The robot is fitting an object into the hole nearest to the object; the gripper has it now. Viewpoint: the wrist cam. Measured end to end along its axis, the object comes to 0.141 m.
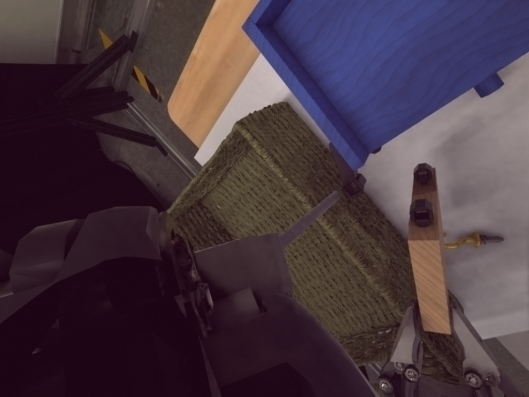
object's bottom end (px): [338, 193]
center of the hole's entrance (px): [352, 188]
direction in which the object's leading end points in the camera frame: [0.55, -0.31, 0.78]
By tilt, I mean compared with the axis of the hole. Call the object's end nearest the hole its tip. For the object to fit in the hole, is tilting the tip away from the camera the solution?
No
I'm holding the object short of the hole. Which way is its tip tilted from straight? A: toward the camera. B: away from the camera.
B
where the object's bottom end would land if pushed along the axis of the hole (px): [339, 191]
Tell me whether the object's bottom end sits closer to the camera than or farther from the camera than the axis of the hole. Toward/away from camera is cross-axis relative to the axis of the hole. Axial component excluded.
farther
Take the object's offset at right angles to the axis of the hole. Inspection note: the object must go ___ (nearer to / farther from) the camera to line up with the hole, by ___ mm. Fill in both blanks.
Nearer to, 6.2 mm
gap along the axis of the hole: 3.2 mm
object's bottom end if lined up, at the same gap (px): [351, 190]
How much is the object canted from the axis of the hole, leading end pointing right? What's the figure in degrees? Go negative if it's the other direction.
8
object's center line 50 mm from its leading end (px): [307, 220]
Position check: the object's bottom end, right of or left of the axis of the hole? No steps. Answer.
left
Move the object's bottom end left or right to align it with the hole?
right
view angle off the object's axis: 26°
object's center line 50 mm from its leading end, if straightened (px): [316, 232]
